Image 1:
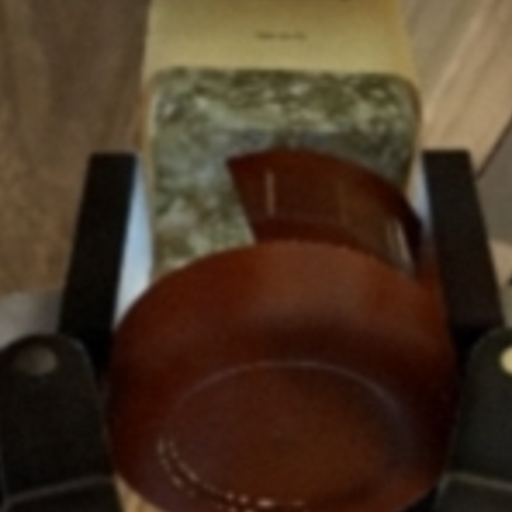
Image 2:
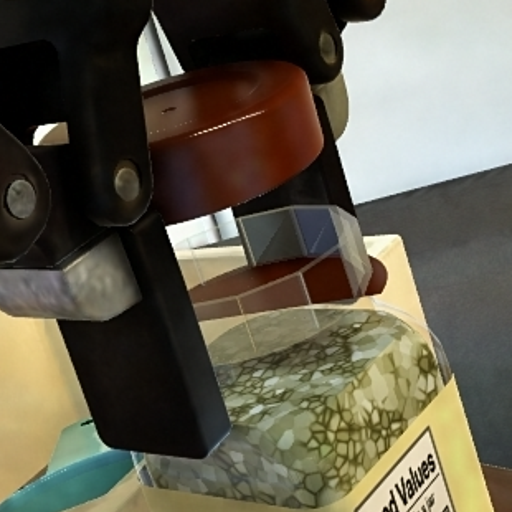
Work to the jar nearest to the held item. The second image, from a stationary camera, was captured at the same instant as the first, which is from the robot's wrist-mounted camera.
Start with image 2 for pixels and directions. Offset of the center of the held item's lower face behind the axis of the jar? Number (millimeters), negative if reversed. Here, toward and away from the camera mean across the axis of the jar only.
3
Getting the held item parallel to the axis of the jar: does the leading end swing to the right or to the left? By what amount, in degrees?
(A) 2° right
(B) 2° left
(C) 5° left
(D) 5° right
A
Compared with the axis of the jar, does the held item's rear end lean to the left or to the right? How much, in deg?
2° right
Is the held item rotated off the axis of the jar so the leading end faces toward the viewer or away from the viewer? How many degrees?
3° away
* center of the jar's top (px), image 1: (282, 320)
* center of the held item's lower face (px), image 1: (282, 369)
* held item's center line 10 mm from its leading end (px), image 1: (283, 430)
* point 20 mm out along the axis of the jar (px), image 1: (285, 427)
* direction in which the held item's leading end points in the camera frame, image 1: [-0.01, -0.74, 0.67]
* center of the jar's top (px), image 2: (238, 253)
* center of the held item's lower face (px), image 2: (188, 176)
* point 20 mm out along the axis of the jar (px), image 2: (199, 137)
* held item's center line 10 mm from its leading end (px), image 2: (171, 117)
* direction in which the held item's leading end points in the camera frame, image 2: [0.28, 0.92, 0.26]
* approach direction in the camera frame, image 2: [0.32, 0.92, 0.21]
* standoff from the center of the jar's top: 14 mm
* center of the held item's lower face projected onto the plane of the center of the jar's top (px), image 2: (216, 255)
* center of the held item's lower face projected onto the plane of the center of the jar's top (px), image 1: (280, 296)
